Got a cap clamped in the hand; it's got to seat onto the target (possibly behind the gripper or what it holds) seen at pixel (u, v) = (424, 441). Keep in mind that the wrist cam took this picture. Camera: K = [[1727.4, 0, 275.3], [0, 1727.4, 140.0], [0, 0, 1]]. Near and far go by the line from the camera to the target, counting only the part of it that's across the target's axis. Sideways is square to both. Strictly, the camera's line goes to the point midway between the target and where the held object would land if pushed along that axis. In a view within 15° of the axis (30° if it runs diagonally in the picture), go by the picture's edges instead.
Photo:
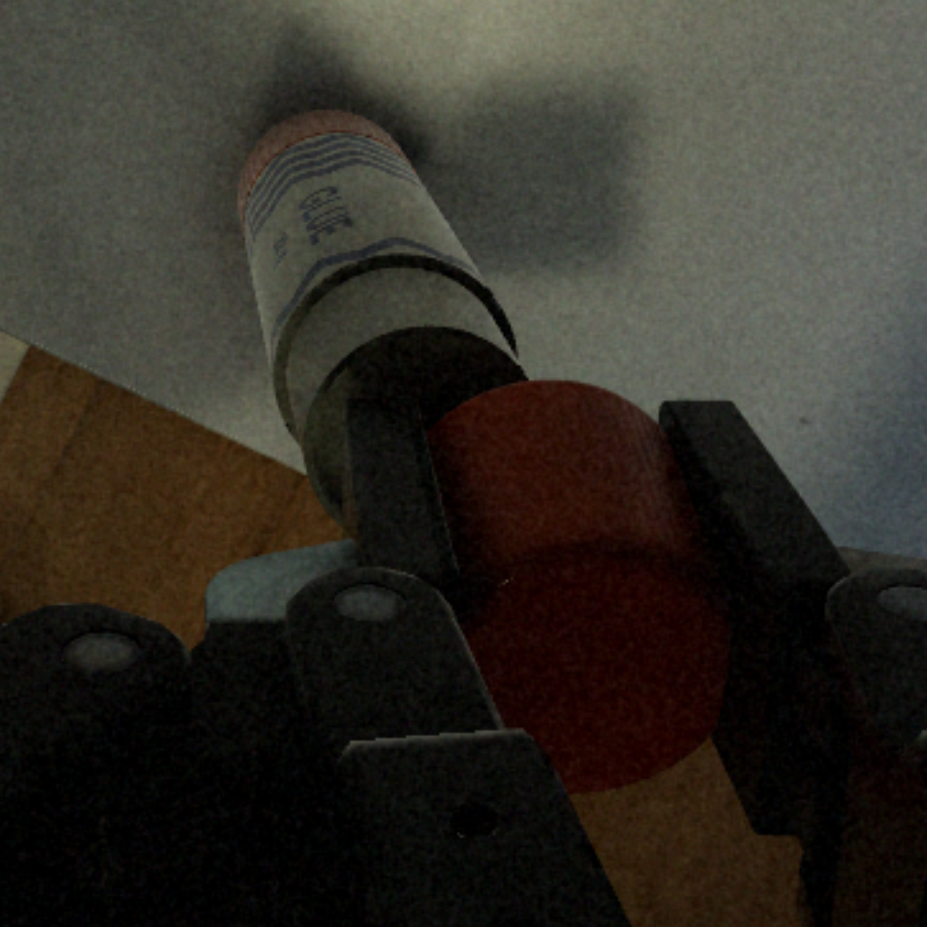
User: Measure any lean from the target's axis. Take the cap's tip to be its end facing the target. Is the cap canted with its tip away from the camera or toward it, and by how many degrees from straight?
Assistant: Tip toward the camera, 10°

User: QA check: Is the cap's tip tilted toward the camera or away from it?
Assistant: The tip is tilted 10° toward the camera.

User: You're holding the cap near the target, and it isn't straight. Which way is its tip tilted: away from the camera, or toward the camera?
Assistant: toward

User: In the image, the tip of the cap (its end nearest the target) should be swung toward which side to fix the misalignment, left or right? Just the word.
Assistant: left

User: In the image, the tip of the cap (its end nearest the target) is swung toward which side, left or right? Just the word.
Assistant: right

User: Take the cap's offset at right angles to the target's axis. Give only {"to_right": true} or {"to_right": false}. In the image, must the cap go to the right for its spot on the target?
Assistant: {"to_right": false}

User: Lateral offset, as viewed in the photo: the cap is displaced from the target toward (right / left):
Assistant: Right

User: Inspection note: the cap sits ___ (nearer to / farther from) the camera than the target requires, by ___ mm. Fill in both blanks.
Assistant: Farther from, 8.2 mm

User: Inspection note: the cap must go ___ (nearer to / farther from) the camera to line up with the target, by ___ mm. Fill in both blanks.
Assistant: Nearer to, 8.2 mm
